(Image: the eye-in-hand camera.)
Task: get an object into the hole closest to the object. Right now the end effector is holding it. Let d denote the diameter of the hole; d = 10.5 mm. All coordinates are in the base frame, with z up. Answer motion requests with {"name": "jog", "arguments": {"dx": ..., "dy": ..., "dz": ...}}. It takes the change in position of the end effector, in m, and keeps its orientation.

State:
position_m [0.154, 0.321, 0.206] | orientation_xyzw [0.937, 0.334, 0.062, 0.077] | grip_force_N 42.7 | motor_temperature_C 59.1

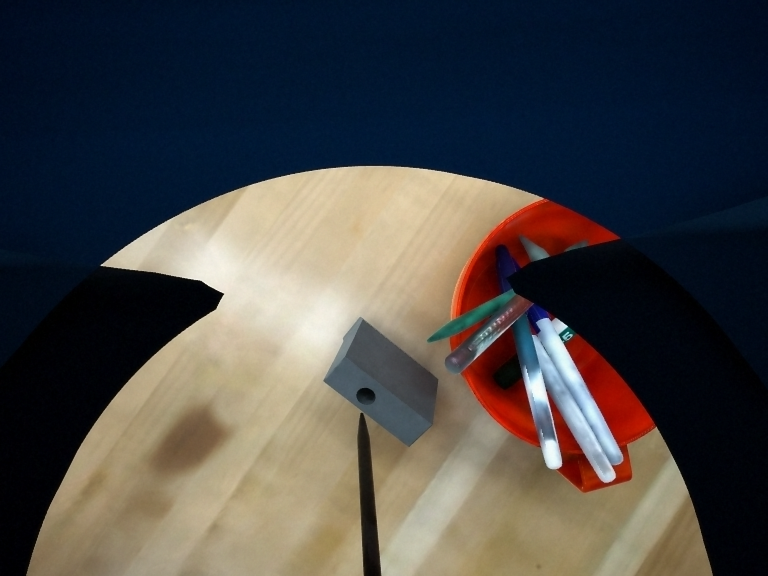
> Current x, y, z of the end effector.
[0.154, 0.321, 0.206]

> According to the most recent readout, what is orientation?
[0.937, 0.334, 0.062, 0.077]
